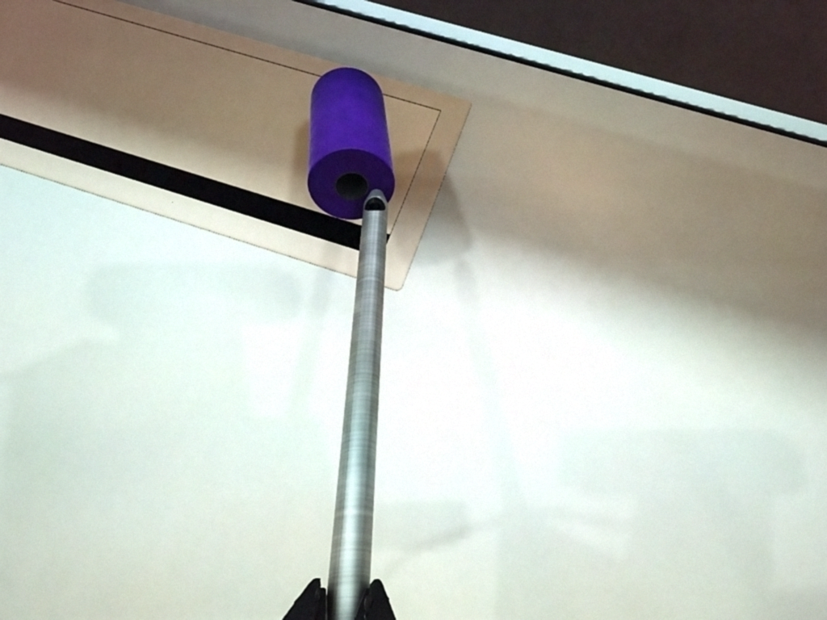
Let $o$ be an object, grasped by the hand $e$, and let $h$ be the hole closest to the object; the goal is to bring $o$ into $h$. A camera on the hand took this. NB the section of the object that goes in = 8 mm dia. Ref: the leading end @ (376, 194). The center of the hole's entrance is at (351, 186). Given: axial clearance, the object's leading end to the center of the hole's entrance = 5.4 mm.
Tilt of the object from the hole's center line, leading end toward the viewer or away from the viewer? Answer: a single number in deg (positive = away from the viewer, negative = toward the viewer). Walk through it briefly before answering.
Leading end at (376, 194)
50 mm back along its center line: (368, 308)
If it were straight, that would be at (387, 307)
The difference has a component of 1.0 px away from the viewer
At about 2.41 px/mm, that's 1.0 / 2.41 = 0.4 mm
Its back end leans asin(0.4 / 50) = 0° that way
=> 0
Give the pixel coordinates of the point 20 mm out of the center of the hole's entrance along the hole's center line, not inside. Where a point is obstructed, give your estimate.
(353, 224)
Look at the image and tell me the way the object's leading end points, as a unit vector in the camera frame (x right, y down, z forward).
[0.00, -0.76, 0.65]
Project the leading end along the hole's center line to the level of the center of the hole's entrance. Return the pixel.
(375, 184)
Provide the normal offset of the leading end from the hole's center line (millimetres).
8.1
